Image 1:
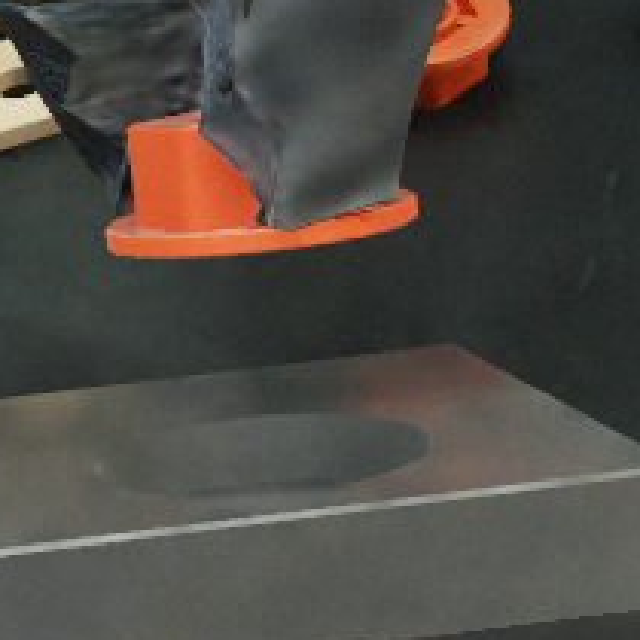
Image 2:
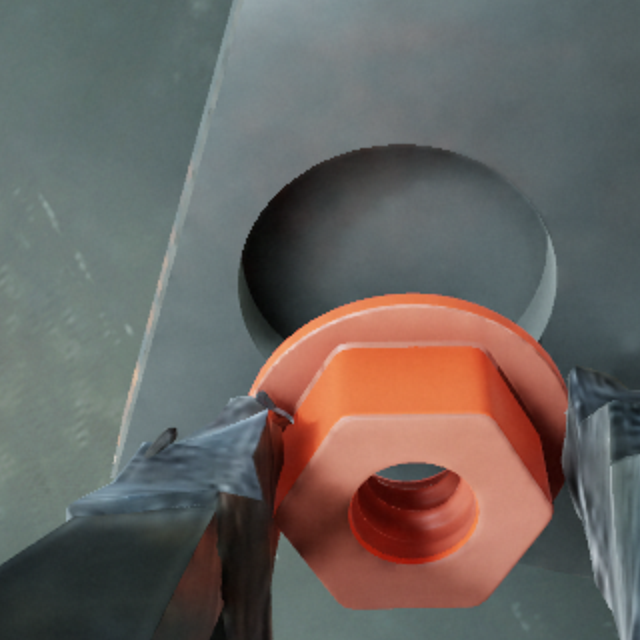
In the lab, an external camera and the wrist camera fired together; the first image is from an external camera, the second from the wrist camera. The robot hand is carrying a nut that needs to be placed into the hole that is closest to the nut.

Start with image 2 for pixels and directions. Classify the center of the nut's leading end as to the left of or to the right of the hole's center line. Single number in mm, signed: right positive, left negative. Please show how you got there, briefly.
Leading end at (407,431), hole at (397,288)
Gap along the axis ≈ 24.5 mm
Pushed straight in, it lands at (397,305)
Its miss has a component of 1.5 px left
Scale that way ≈ 8.44 px/mm
Offset = 1.5 / 8.44 = 0.2 mm
Final answer: -0.2
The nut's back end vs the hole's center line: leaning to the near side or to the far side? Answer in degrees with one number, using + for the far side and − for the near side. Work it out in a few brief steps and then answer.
Leading end at (407,431)
10 mm back along its center line: (412,492)
If it were straight, that would be at (412,493)
The difference has a component of 1.3 px to the near side
At about 7.91 px/mm, that's 1.3 / 7.91 = 0.2 mm
Its back end leans asin(0.2 / 10) = 1° that way, so its leading end points to the far side
Final answer: -1
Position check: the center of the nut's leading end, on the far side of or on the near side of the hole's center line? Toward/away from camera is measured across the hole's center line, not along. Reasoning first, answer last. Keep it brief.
Image 2: leading end at (407,431), hole at (397,288)
Image 1: leading end at (261,234), hole at (262,452)
Let g be the gap along the axis, d the offset away from image 2's camera, and s the offset to the right in image 2
s ≈ -0.2 mm
In image 2 it looks 15.0 mm out along the axis: 0.53 g + 0.85 d = 15.0
In image 1 it looks 24.1 mm out along the axis: 0.97 g + 0.12 d + 0.2 s = 24.1
Solving: g = 24.6 mm, d = 2.3 mm
Final answer: far side
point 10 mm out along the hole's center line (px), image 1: (253,365)
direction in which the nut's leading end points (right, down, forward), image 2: [-0.03, -0.49, 0.87]
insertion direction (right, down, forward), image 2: [-0.04, -0.51, 0.86]
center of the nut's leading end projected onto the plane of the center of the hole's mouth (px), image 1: (281,448)
